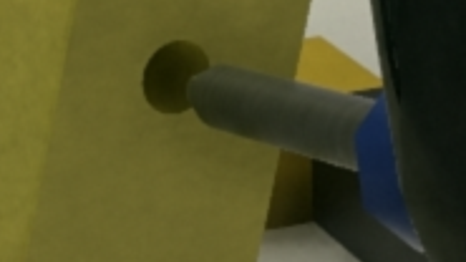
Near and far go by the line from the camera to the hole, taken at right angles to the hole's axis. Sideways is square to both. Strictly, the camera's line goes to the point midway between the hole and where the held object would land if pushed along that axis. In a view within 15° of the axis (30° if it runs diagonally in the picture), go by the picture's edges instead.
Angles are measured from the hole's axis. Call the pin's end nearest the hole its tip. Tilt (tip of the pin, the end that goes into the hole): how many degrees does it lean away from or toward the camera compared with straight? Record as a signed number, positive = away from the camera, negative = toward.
10°
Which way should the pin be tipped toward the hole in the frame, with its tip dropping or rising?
rising
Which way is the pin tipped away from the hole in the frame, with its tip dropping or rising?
dropping
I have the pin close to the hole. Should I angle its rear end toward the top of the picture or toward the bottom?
Bottom
